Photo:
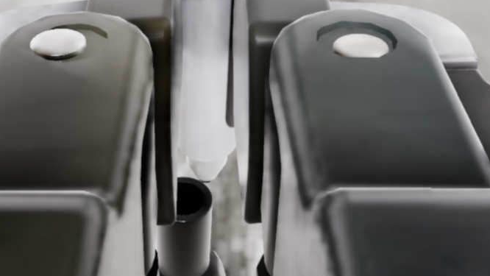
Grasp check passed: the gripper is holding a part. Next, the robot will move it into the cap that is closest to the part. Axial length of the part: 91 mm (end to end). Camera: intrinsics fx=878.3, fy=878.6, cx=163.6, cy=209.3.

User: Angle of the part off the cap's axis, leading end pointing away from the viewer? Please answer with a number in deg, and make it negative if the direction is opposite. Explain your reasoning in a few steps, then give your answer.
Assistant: Leading end at (206, 181)
30 mm back along its center line: (207, 83)
If it were straight, that would be at (211, 50)
The difference has a component of 30.0 px toward the viewer
At about 4.72 px/mm, that's 30.0 / 4.72 = 6.4 mm
Its tail end leans asin(6.4 / 30) = 12° that way, so its leading end points away from the viewer
Answer: 12
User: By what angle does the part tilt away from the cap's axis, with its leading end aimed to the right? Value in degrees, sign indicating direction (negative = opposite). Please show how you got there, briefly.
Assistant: Leading end at (206, 181)
30 mm back along its center line: (207, 83)
If it were straight, that would be at (211, 50)
The difference has a component of 3.3 px to the left
At about 6.91 px/mm, that's 3.3 / 6.91 = 0.5 mm
Its tail end leans asin(0.5 / 30) = 1° that way, so its leading end points to the right
Answer: 1
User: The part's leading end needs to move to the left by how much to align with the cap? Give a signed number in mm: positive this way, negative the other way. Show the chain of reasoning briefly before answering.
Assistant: Leading end at (206, 181), cap at (183, 198)
Gap along the axis ≈ 1.0 mm
Pushed straight in, it lands at (206, 185)
Its miss has a component of 22.5 px to the right
Scale that way ≈ 5.77 px/mm
Offset = 22.5 / 5.77 = 3.9 mm
Answer: 3.9
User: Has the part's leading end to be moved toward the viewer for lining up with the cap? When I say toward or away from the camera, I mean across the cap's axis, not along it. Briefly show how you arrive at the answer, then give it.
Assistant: Leading end at (206, 181), cap at (183, 198)
Gap along the axis ≈ 1.0 mm
Pushed straight in, it lands at (206, 185)
Its miss has a component of 13.2 px away from the viewer
Scale that way ≈ 4.45 px/mm
Offset = 13.2 / 4.45 = 3.0 mm
Answer: Yes
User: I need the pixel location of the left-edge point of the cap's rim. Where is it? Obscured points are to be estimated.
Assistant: (161, 197)
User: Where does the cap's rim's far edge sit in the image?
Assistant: (183, 181)
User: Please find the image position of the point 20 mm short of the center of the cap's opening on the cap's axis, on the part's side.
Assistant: (184, 116)
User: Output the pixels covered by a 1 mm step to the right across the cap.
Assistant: 5.8
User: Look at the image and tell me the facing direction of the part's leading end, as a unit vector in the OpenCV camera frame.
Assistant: [0.03, 0.44, 0.90]
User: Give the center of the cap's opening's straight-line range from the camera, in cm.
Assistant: 15.2 cm
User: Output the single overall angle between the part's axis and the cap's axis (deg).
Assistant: 12°
